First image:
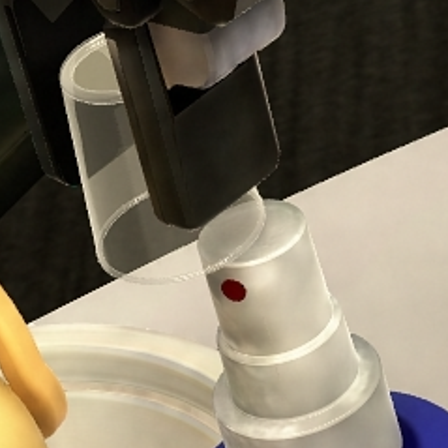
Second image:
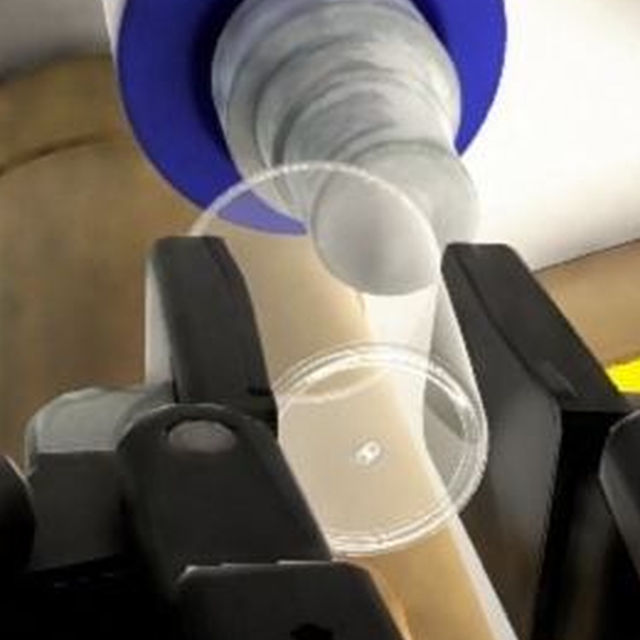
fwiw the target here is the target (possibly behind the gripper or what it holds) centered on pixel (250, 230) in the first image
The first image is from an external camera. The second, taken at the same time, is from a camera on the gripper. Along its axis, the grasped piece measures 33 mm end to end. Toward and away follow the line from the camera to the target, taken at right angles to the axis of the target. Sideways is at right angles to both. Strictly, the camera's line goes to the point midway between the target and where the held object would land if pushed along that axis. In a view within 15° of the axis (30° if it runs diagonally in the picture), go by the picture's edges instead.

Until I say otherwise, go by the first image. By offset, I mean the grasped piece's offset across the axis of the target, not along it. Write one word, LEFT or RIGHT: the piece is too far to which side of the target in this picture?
LEFT

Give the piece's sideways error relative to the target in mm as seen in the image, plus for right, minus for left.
-10.5 mm

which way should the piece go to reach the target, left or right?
right

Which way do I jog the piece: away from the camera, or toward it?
toward

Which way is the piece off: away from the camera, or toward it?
away

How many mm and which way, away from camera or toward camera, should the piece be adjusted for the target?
3.3 mm toward the camera.
